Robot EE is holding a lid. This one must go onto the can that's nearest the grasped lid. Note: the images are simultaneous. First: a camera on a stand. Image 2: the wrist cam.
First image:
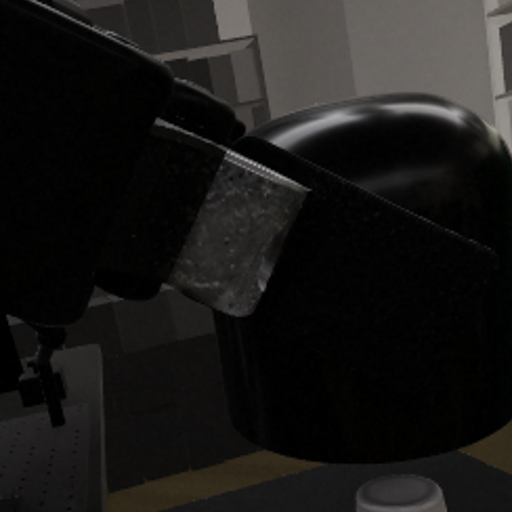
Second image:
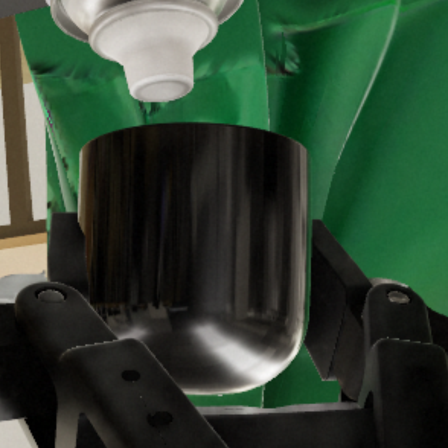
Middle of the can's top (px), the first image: (397, 489)
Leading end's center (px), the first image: (365, 393)
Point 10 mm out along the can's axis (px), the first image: (390, 440)
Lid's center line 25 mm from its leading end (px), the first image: (353, 267)
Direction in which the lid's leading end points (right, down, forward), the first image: [0.19, 0.92, 0.35]
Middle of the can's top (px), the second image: (162, 91)
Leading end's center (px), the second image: (195, 159)
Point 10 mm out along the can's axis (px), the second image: (167, 130)
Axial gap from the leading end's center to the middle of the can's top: 18 mm
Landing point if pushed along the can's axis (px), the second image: (184, 86)
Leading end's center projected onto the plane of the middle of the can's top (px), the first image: (378, 480)

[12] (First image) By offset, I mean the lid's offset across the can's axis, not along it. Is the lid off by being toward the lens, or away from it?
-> Away from the lens, 5 mm.

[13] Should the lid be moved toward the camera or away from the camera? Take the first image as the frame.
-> toward the camera

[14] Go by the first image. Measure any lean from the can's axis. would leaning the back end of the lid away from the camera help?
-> yes

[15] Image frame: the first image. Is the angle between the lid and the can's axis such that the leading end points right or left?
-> Left

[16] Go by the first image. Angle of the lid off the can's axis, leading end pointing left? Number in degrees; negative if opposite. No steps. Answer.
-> +3
